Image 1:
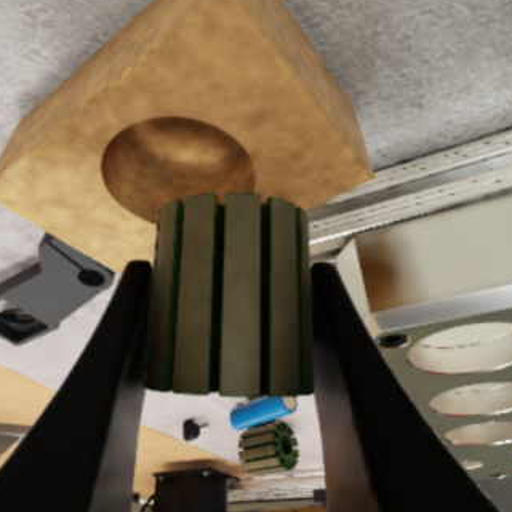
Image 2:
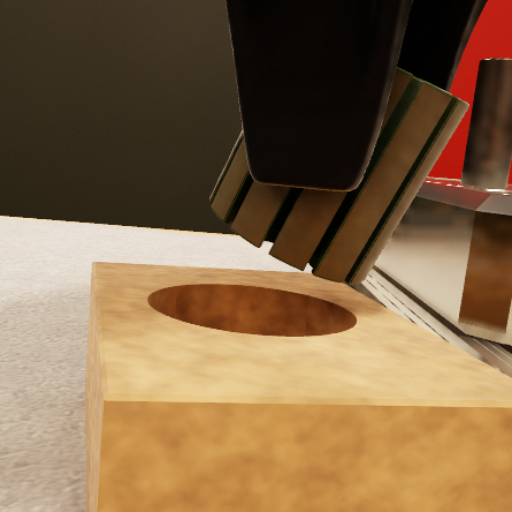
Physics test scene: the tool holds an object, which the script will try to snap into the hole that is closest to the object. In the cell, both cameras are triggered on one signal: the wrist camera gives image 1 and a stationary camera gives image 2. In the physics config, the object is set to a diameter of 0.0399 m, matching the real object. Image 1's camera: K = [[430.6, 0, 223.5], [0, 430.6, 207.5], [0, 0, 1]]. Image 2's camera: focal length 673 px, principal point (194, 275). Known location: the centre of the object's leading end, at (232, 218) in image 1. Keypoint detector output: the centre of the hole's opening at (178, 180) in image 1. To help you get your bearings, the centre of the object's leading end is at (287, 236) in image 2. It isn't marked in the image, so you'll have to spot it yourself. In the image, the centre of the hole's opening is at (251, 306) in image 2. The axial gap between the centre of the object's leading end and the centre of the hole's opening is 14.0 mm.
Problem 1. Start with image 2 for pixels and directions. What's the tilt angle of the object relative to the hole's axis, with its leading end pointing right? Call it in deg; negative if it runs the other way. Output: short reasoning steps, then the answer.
Leading end at (287, 236)
10 mm back along its center line: (307, 198)
If it were straight, that would be at (291, 193)
The difference has a component of 16.1 px right
At about 4.45 px/mm, that's 16.1 / 4.45 = 3.6 mm
Its back end leans asin(3.6 / 10) = 21° that way, so its leading end points left
Answer: -21
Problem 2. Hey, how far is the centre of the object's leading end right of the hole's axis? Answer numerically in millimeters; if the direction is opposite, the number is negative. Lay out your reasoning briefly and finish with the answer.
Leading end at (287, 236), hole at (251, 306)
Gap along the axis ≈ 14.0 mm
Pushed straight in, it lands at (280, 295)
Its miss has a component of 28.3 px right
Scale that way ≈ 4.48 px/mm
Offset = 28.3 / 4.48 = 6.3 mm
Answer: +6.3
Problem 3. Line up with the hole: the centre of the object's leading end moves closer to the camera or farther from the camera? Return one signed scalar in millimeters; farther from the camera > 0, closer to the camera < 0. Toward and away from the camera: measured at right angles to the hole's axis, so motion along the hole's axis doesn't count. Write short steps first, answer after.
Image 2: leading end at (287, 236), hole at (251, 306)
Image 1: leading end at (232, 218), hole at (178, 180)
Let g be the gap along the axis, d the offset away from image 2's camera, and s the offset to the right in image 2
s ≈ 6.3 mm
In image 2 it looks 16.9 mm out along the axis: 0.97 g + 0.23 d - 0.01 s = 16.9
In image 1 it looks 15.7 mm across the axis (right is positive): 0.85 d + 0.53 s = 15.7
Solving: g = 14.0 mm, d = 14.5 mm
Answer: -14.5
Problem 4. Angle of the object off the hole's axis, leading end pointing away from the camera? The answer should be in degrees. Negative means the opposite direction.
+9
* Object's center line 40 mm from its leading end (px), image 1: (228, 378)
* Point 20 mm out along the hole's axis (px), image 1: (171, 233)
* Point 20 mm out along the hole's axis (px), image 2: (260, 213)
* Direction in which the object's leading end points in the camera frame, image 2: [-0.41, 0.84, 0.36]
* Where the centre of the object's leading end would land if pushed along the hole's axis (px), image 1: (233, 182)
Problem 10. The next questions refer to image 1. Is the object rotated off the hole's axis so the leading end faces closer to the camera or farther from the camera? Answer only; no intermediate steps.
Closer
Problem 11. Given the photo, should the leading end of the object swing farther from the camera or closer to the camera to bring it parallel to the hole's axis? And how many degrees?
Farther, 23 degrees
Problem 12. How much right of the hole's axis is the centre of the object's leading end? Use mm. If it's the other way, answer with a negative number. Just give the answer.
+15.8
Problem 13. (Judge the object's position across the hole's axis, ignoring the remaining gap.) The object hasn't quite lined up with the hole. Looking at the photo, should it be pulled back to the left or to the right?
It should be pulled back to the left.
